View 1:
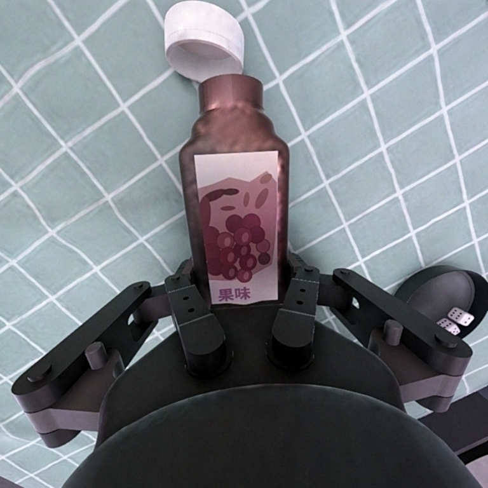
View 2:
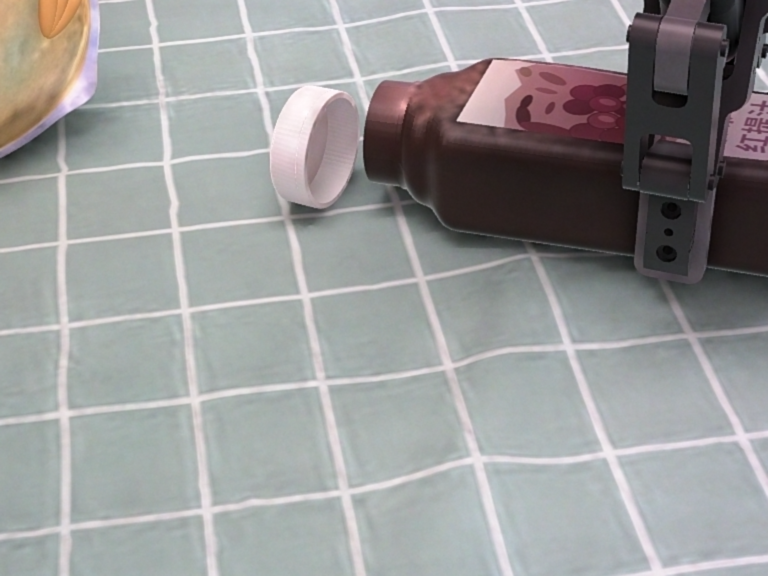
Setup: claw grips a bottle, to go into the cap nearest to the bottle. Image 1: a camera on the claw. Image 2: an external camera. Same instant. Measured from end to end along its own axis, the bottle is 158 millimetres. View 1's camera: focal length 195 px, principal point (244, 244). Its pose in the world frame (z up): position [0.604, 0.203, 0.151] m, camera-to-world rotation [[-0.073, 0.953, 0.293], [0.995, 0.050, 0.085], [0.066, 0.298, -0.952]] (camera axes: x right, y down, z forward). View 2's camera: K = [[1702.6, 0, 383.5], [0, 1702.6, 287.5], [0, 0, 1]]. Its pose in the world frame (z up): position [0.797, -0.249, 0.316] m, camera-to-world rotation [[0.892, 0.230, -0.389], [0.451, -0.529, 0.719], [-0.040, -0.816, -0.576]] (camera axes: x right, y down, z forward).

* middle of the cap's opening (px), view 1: (205, 65)
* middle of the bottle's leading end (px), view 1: (230, 91)
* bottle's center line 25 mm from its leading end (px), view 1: (233, 141)
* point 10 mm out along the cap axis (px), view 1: (205, 87)
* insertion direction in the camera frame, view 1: [0.07, -0.95, -0.29]
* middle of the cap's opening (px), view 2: (332, 150)
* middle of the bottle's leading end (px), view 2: (380, 131)
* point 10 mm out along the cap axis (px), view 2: (358, 156)
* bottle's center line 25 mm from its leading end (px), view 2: (449, 140)
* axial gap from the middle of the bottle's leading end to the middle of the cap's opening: 11.2 mm
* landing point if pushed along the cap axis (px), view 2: (351, 124)
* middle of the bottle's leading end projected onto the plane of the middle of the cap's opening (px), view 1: (231, 66)
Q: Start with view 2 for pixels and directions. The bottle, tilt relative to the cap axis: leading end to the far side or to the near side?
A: near side
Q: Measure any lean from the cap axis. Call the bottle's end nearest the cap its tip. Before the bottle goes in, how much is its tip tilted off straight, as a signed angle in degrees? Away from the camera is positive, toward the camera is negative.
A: -5.8°
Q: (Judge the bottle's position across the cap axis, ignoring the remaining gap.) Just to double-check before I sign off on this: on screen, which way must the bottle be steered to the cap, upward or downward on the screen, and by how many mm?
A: Downward, 10.0 mm
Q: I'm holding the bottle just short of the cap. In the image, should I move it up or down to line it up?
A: down
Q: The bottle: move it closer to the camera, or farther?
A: Closer
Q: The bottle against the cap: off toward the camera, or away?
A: away
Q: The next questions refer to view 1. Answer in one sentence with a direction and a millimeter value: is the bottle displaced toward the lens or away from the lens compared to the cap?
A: It is displaced 3.6 mm toward the lens.
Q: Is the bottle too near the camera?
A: Yes
